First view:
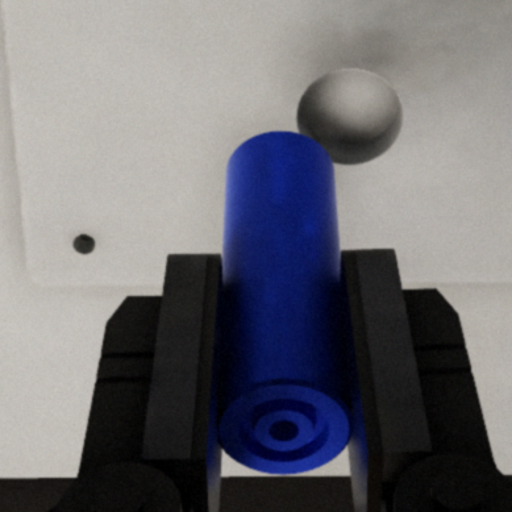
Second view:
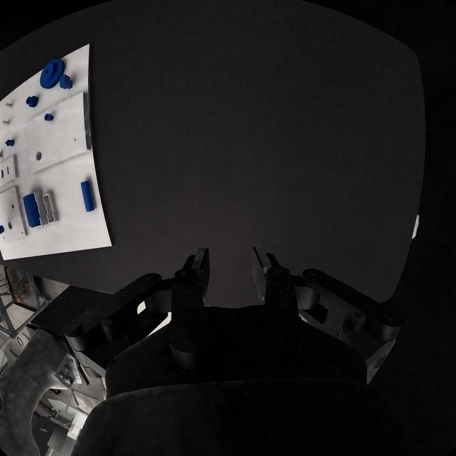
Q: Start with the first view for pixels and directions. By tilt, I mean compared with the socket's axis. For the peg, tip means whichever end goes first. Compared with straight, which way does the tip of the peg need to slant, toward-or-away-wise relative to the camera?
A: Away from the camera
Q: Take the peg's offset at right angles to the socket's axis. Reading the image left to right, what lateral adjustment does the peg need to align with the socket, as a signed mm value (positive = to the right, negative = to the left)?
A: +11.4 mm
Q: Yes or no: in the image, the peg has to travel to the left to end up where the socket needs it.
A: No
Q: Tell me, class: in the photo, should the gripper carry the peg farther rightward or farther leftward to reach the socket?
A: It should carry it farther rightward.
